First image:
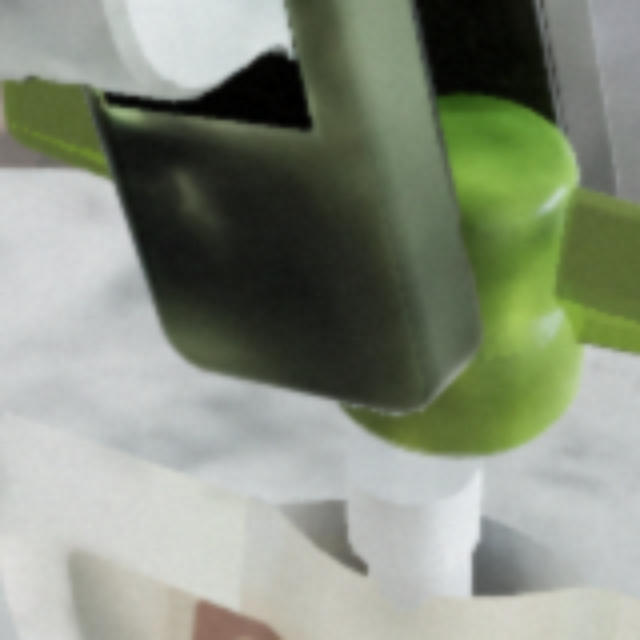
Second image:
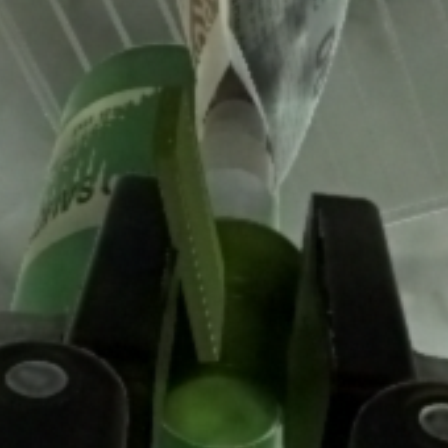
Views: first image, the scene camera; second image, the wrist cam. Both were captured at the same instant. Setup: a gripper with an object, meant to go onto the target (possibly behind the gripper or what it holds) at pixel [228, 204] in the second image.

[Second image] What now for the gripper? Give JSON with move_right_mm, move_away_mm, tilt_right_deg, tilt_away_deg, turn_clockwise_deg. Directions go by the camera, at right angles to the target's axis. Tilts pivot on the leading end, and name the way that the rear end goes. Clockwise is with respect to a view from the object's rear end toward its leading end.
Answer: {"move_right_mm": -0.4, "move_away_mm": -2.5, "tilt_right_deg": 1, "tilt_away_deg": -5, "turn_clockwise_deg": 0}
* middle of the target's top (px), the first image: (413, 457)
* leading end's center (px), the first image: (446, 383)
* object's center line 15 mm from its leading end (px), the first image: (466, 217)
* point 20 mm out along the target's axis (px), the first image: (411, 235)
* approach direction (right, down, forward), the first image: [-0.02, 0.74, 0.67]
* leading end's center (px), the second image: (228, 265)
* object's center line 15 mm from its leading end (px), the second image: (220, 370)
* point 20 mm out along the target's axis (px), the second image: (221, 323)
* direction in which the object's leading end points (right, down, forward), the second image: [0.07, -0.71, 0.70]
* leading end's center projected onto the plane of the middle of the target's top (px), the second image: (230, 221)
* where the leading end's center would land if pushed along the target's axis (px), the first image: (446, 465)
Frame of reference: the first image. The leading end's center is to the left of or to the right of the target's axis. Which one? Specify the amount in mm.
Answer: 2.3 mm right
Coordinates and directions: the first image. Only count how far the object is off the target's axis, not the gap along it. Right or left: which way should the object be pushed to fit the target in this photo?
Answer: It should be pushed to the left.
